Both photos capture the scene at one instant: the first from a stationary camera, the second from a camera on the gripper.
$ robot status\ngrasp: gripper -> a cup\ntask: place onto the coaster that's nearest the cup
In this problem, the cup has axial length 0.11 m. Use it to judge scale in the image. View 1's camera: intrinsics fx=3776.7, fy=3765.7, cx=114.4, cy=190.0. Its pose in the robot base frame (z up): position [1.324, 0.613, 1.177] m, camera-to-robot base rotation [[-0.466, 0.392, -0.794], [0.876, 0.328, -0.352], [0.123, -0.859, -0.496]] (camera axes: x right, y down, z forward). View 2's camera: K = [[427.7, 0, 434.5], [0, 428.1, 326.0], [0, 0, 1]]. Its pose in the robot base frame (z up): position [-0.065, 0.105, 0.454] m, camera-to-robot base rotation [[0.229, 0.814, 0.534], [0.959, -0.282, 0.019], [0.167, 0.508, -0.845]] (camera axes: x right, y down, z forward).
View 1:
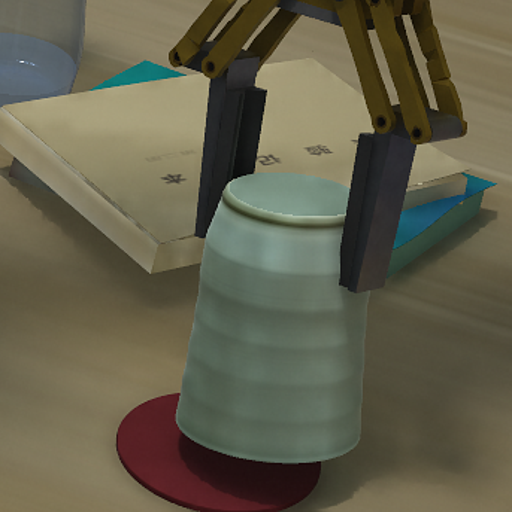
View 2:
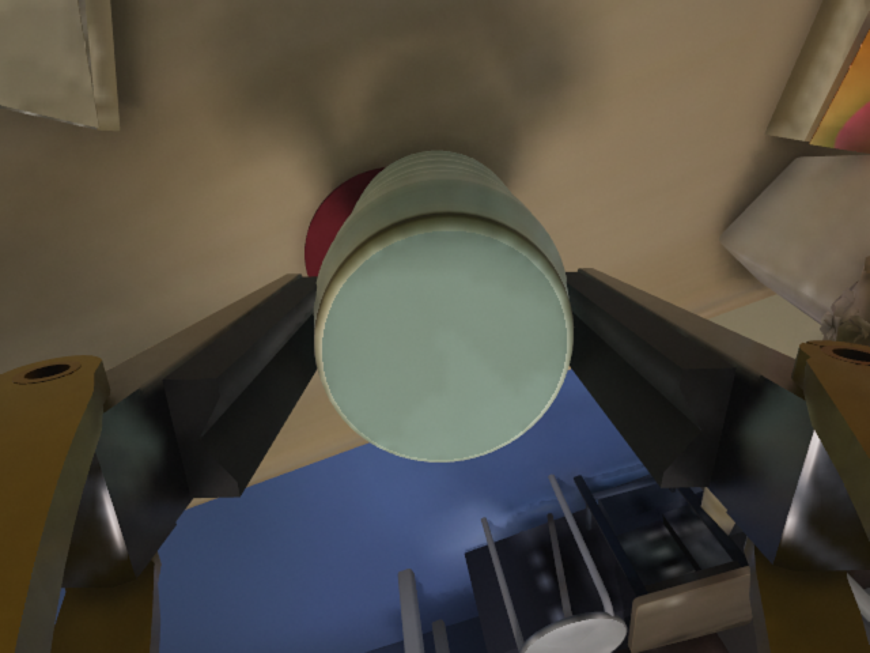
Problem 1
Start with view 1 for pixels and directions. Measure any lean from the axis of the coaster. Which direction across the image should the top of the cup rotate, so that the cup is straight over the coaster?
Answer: Right
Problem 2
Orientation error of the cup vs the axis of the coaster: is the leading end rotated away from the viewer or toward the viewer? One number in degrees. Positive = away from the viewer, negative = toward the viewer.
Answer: -11
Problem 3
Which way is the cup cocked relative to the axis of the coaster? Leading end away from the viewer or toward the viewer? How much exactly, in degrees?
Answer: toward, 11 degrees
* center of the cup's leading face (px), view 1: (267,428)
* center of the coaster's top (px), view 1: (218,449)
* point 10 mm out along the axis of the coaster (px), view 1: (222,430)
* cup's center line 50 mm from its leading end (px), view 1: (281,323)
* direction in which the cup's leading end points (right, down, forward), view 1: [-0.11, 0.94, 0.32]
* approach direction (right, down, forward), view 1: [-0.12, 0.86, 0.50]
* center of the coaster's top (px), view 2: (400,262)
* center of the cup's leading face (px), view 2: (435,247)
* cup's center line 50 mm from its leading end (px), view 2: (439,278)
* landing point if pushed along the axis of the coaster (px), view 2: (430,237)
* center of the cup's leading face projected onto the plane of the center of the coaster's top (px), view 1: (263,454)
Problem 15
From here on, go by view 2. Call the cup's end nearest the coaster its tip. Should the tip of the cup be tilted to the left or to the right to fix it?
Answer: The tip should be tilted to the left.
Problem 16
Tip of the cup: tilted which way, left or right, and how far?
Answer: 5° to the right
